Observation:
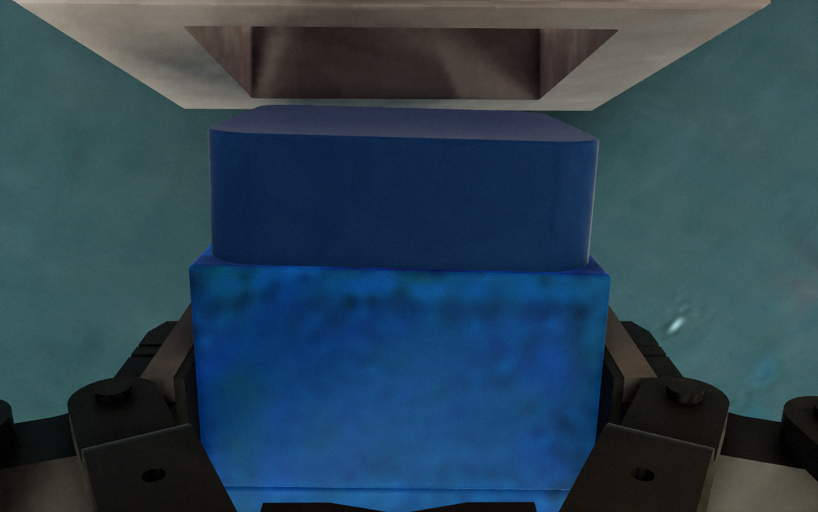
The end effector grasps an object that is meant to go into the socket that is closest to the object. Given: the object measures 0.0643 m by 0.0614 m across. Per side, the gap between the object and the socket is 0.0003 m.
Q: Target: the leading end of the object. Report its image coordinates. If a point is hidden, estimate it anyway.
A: (403,117)
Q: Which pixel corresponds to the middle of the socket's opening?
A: (399,70)
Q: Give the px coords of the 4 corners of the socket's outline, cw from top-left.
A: (182,25), (620,29), (539,99), (252,98)
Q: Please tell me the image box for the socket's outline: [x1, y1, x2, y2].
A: [182, 25, 620, 99]
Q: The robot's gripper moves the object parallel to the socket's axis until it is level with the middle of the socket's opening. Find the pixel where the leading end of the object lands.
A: (403,65)
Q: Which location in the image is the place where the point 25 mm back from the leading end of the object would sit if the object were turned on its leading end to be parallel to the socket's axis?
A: (403,255)
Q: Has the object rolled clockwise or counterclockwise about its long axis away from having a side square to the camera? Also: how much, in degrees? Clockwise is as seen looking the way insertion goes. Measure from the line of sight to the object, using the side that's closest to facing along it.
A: 0°
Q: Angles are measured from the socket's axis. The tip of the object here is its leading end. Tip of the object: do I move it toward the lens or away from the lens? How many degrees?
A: Away from the lens, 13°
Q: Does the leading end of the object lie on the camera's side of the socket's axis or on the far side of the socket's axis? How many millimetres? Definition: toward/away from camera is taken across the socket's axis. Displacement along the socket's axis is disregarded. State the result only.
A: 4 mm to the camera's side
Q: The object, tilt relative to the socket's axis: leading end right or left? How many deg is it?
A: 1° right
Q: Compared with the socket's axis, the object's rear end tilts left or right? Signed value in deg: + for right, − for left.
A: -1
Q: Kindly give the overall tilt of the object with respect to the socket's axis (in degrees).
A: 13
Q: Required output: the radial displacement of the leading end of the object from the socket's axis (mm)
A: 5
